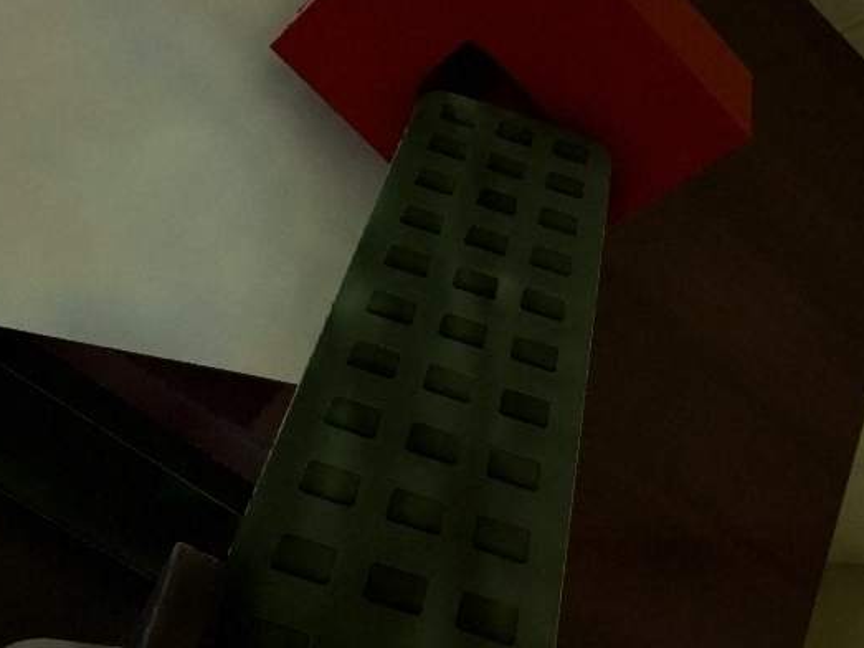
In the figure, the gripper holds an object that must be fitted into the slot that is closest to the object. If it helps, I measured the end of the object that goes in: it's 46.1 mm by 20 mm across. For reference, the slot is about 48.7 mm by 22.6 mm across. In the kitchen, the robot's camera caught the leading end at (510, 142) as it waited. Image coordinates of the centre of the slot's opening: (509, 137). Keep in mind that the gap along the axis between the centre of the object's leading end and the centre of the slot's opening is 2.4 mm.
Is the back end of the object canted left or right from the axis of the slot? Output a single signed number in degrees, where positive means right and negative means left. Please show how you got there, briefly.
Leading end at (510, 142)
50 mm back along its center line: (473, 276)
If it were straight, that would be at (461, 267)
The difference has a component of 15.0 px right
At about 5.09 px/mm, that's 15.0 / 5.09 = 2.9 mm
Its back end leans asin(2.9 / 50) = 3° that way, so its leading end points left
So: 3

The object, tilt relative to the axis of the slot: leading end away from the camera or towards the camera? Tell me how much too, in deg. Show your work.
If it were straight, the object would be seen about 32° from end-on
It's seen about 33° from end-on
Its back end leans 33 - 32 = 1° away from the camera, so its leading end points towards the camera
So: 1° towards

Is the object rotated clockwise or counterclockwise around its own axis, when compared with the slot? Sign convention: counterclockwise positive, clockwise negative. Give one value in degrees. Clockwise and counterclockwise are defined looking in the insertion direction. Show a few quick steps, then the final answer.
Across its leading end, its midline runs from (430, 116) to (589, 168)
Matched to the slot, that would run from (451, 85) to (565, 196)
So it's rolled about 30° counterclockwise
So: 30
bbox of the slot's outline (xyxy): [405, 34, 613, 230]
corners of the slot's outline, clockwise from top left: (405, 91), (472, 34), (613, 184), (543, 230)
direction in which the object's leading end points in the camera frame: [0.20, -0.61, 0.77]
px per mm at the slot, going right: 4.2
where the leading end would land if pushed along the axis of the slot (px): (512, 137)
